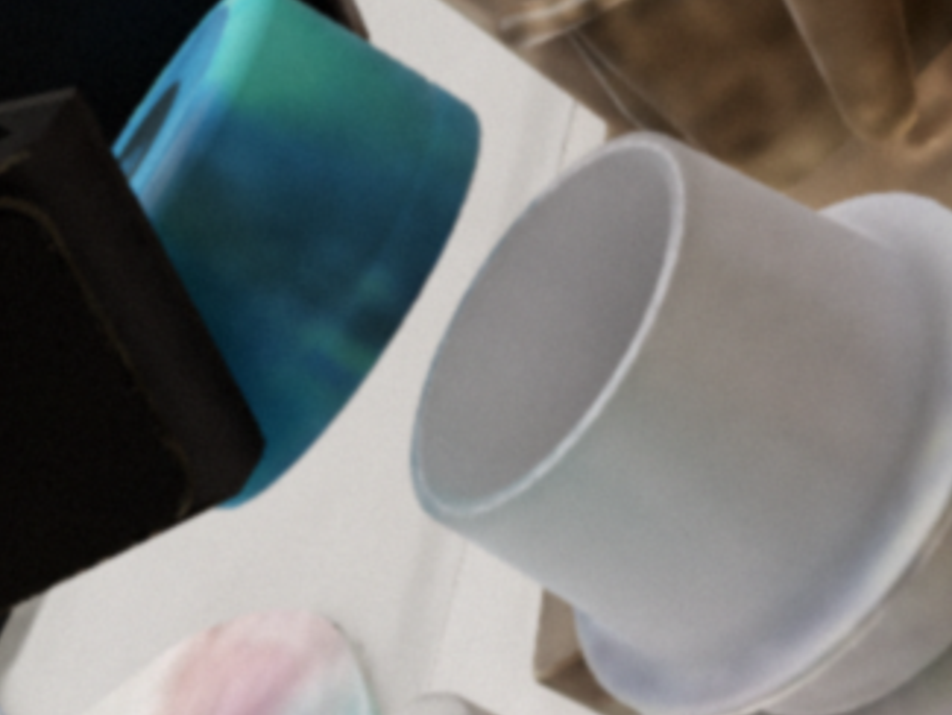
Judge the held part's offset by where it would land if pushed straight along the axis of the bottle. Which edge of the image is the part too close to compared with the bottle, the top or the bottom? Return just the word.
bottom
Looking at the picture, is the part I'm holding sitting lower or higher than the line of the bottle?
lower
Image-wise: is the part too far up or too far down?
Too far down
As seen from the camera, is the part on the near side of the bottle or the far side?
far
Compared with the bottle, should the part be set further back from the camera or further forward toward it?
Further forward
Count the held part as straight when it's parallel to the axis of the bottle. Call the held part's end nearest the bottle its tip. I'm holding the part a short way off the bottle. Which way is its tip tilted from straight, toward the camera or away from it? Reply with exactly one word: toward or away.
toward
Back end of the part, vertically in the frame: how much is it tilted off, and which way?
3°, up
